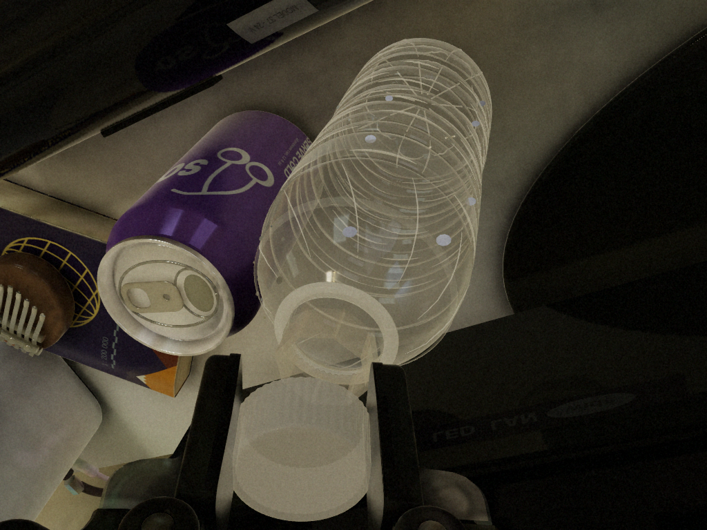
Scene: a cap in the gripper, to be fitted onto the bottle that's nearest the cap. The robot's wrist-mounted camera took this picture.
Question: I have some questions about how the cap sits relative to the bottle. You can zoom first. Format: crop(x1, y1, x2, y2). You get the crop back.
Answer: crop(210, 290, 420, 500)
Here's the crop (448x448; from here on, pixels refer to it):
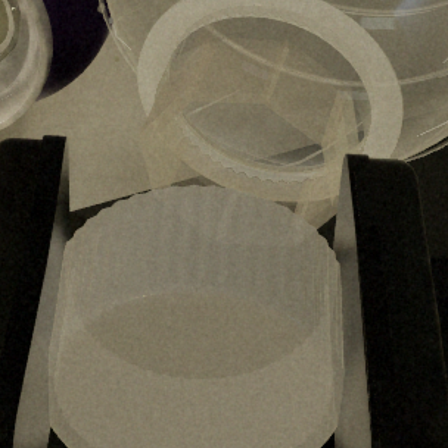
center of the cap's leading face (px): (199, 292)
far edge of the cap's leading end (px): (166, 387)
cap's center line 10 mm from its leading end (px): (194, 371)
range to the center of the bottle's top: 16.0 cm
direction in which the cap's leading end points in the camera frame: [-0.02, -0.54, 0.84]
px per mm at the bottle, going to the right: 9.1
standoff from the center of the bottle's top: 18.2 mm
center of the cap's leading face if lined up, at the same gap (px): (196, 292)
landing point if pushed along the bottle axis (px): (244, 171)
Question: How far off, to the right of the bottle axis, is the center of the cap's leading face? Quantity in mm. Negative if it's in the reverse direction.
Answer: 0.3
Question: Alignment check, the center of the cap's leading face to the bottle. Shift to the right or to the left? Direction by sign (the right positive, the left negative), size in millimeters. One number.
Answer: -0.3
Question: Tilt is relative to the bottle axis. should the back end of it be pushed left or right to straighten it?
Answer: left
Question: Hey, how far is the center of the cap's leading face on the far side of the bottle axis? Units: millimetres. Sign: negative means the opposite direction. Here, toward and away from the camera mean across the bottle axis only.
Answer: -0.1
